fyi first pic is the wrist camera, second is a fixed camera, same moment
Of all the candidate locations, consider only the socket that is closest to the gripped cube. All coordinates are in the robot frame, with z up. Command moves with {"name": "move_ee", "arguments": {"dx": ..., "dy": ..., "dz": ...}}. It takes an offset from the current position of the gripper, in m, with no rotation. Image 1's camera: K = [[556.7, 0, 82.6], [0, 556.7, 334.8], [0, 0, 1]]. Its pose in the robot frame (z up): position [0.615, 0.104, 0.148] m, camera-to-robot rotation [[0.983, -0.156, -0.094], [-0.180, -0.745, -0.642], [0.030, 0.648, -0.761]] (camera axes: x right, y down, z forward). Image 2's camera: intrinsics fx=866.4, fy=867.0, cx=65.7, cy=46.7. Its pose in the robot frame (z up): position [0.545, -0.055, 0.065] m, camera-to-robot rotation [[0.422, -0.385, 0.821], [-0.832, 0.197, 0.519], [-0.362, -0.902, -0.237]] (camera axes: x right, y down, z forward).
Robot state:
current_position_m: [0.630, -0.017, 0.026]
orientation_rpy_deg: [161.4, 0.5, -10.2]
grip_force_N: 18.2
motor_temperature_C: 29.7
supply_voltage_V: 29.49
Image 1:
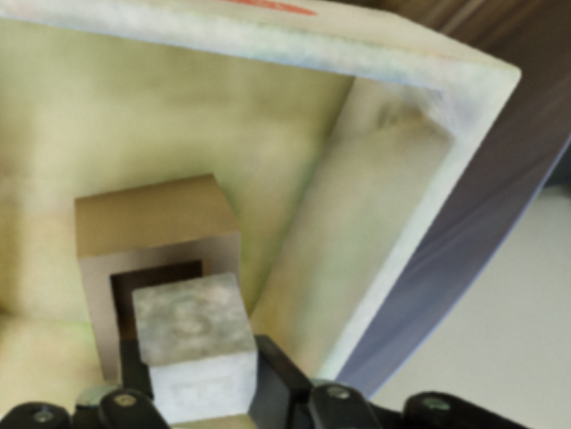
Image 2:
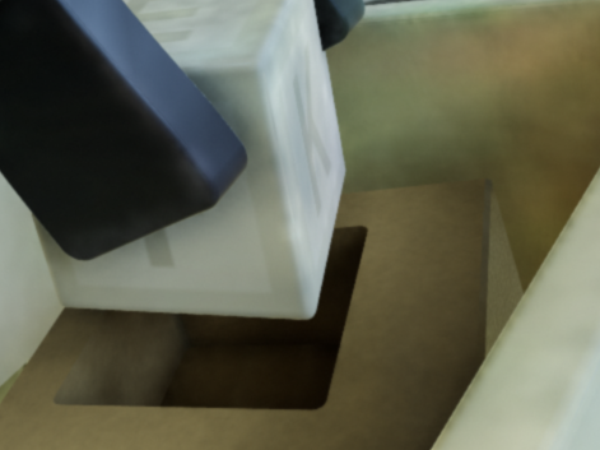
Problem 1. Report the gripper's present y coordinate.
-0.017
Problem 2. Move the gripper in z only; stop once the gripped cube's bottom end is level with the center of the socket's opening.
{"name": "move_ee", "arguments": {"dx": 0.000, "dy": 0.000, "dz": -0.006}}
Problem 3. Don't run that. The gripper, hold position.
{"name": "move_ee", "arguments": {"dx": 0.000, "dy": 0.000, "dz": 0.000}}
